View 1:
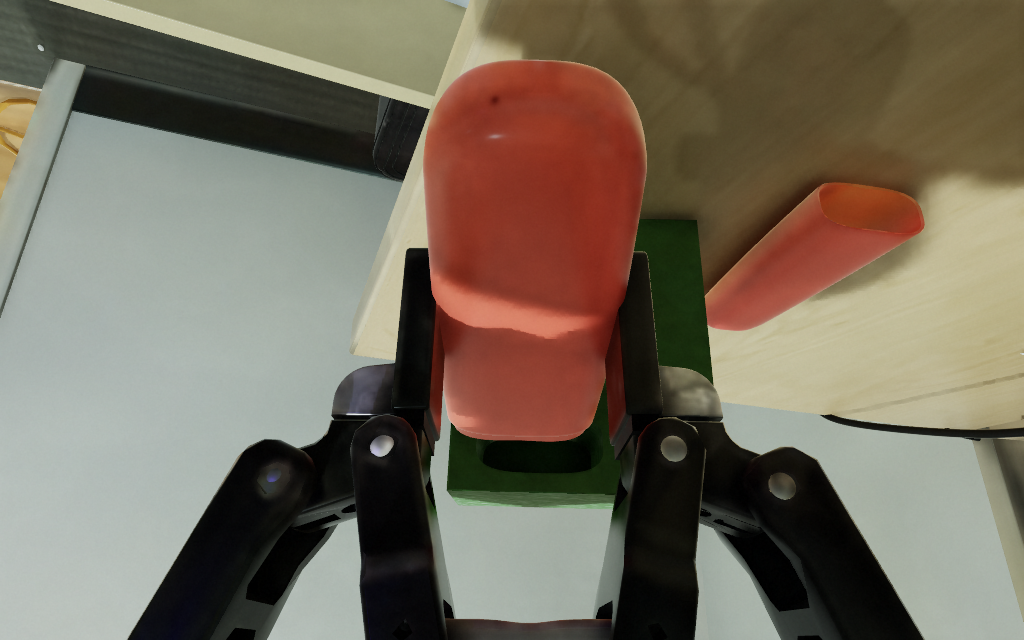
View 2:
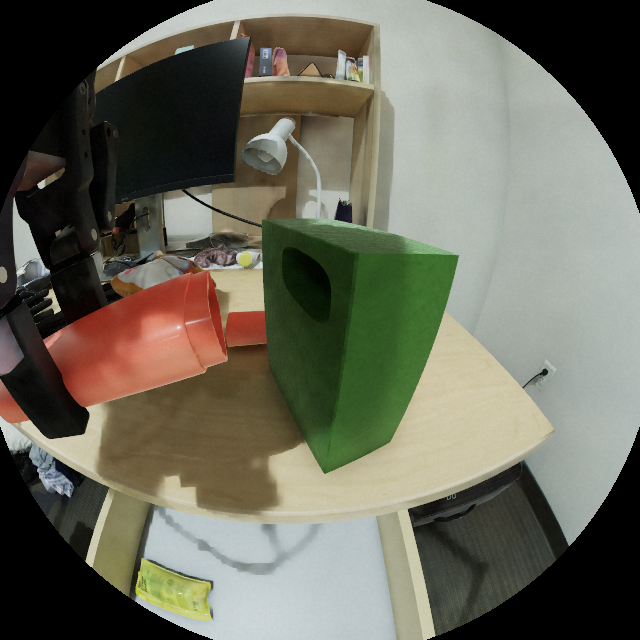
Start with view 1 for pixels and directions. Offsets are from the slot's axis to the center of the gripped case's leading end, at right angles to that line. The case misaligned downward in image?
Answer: No
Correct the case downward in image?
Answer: Yes
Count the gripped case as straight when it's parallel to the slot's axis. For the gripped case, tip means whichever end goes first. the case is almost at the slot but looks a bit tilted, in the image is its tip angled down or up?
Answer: its tip is angled down.
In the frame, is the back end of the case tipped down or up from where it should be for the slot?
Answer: up
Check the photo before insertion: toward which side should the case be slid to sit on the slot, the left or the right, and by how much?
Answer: The right, 6.7 mm
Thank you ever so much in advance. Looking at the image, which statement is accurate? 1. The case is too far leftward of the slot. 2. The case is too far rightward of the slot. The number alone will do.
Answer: 1
